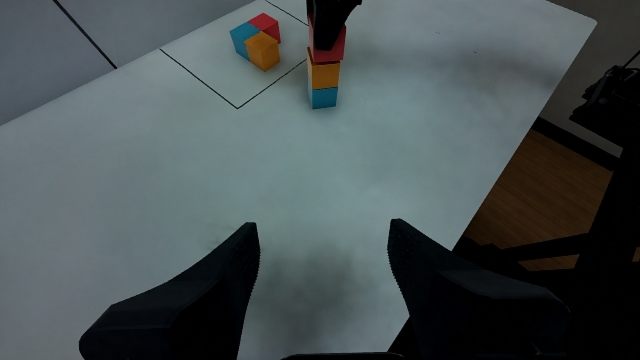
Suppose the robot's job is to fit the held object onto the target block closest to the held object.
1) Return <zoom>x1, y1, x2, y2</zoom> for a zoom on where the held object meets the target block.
<zoom>270, 0, 370, 100</zoom>
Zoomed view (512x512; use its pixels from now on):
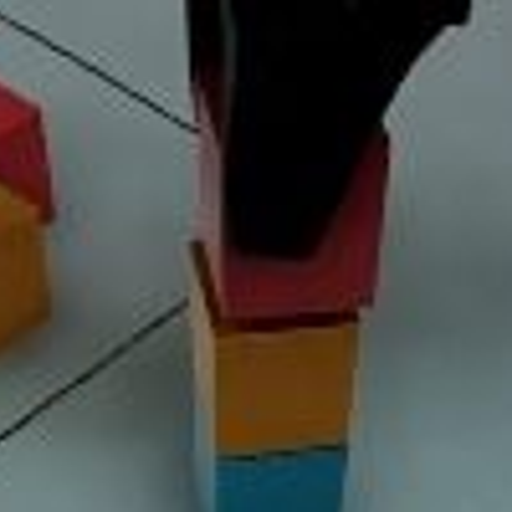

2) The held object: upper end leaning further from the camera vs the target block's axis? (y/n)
Yes

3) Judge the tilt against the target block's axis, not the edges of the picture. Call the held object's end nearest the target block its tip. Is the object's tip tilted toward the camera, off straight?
Yes.

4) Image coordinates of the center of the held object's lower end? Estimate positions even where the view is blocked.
(285, 269)

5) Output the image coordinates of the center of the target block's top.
(273, 280)

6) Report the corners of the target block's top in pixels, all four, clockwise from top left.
(188, 240), (330, 226), (363, 322), (212, 338)

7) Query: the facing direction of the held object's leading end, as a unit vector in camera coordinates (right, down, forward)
[-0.01, 0.49, 0.87]

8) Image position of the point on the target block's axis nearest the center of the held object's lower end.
(274, 270)

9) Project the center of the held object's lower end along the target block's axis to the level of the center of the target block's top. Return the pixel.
(285, 279)
